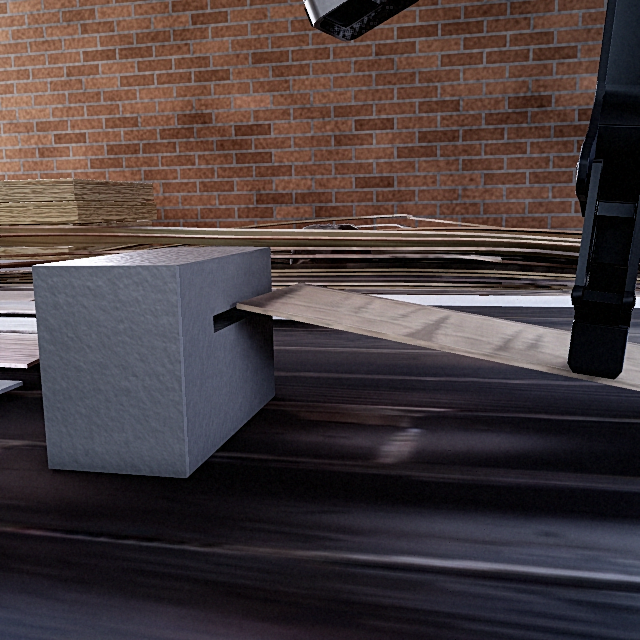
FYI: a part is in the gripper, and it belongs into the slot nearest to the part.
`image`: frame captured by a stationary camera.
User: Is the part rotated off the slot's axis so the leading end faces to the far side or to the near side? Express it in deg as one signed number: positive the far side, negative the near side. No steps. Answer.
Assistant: 10.1

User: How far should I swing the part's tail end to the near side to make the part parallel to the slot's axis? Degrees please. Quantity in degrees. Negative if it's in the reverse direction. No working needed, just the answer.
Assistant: -10.1

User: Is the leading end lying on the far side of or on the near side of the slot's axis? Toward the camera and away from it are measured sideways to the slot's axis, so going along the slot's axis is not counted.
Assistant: Far side

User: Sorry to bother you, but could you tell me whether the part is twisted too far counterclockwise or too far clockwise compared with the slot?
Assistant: Counterclockwise

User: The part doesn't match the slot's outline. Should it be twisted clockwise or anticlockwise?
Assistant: clockwise

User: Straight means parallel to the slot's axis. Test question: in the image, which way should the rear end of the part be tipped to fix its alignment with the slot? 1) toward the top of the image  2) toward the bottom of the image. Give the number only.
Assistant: 1

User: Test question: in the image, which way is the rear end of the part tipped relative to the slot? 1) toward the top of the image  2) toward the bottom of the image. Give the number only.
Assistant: 2
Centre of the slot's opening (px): [240, 312]
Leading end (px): [271, 294]
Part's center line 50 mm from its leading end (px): [368, 312]
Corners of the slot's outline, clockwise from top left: [213, 316], [262, 295], [262, 309], [213, 333]
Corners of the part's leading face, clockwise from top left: [236, 303], [300, 282], [299, 286], [236, 308]
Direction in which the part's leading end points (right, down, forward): [-0.91, -0.18, 0.38]
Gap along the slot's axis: 10.9 mm
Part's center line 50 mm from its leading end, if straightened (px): [374, 295]
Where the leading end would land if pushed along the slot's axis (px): [249, 294]
